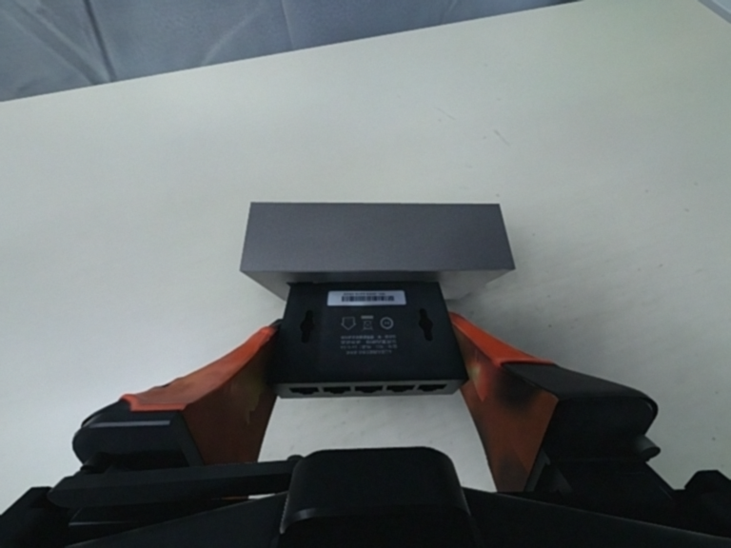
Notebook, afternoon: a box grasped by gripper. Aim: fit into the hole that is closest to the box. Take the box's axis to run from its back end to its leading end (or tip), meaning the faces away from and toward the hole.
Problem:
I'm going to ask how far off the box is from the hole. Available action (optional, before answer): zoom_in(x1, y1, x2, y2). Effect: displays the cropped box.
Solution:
zoom_in(210, 230, 500, 520)
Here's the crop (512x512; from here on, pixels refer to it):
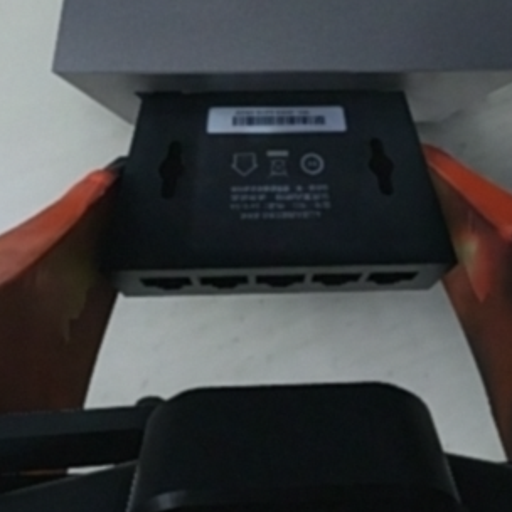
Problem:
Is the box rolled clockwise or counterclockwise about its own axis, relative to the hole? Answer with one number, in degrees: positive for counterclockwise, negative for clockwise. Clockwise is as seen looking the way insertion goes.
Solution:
1
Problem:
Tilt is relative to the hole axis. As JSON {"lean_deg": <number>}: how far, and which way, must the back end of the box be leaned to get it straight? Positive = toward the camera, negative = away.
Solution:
{"lean_deg": -23}
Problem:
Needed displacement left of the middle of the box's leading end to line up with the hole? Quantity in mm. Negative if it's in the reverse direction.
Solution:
3
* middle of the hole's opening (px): (266, 100)
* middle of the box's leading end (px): (274, 113)
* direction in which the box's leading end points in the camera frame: [-0.03, -0.74, 0.67]
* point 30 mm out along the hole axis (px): (267, 191)
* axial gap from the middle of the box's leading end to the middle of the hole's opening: 5 mm
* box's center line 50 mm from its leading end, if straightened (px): (277, 278)
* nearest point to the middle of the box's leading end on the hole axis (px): (266, 114)
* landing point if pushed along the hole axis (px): (274, 100)
